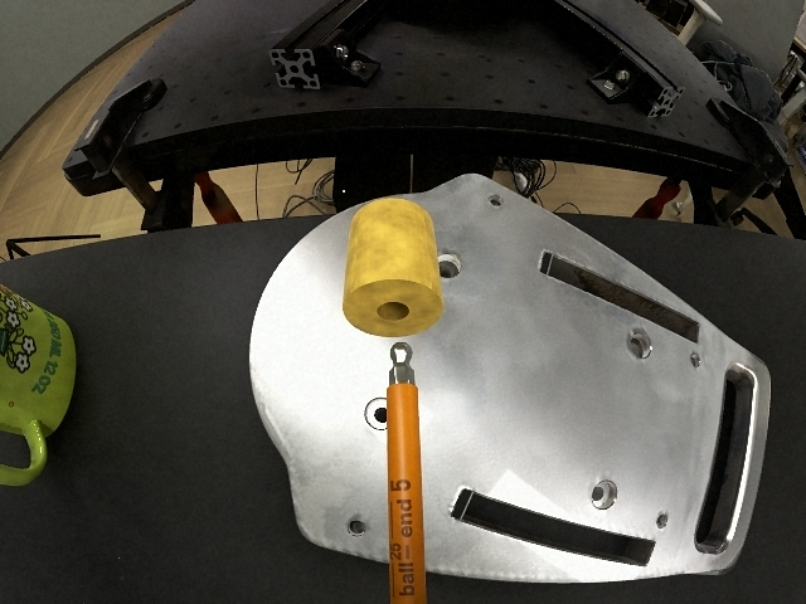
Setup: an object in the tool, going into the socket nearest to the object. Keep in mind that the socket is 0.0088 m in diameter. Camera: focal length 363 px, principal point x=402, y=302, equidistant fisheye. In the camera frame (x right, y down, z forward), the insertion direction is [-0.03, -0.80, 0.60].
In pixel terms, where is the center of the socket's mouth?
x=393, y=311
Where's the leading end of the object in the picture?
x=400, y=344
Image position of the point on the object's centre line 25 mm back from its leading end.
x=403, y=440
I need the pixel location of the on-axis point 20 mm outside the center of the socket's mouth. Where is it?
x=394, y=378
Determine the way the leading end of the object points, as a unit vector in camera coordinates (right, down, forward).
[-0.03, -0.85, 0.53]
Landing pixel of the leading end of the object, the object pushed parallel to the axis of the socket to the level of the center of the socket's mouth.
x=399, y=312
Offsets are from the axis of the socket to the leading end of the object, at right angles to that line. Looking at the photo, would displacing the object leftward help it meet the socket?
Yes
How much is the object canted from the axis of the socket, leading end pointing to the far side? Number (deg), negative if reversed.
-5
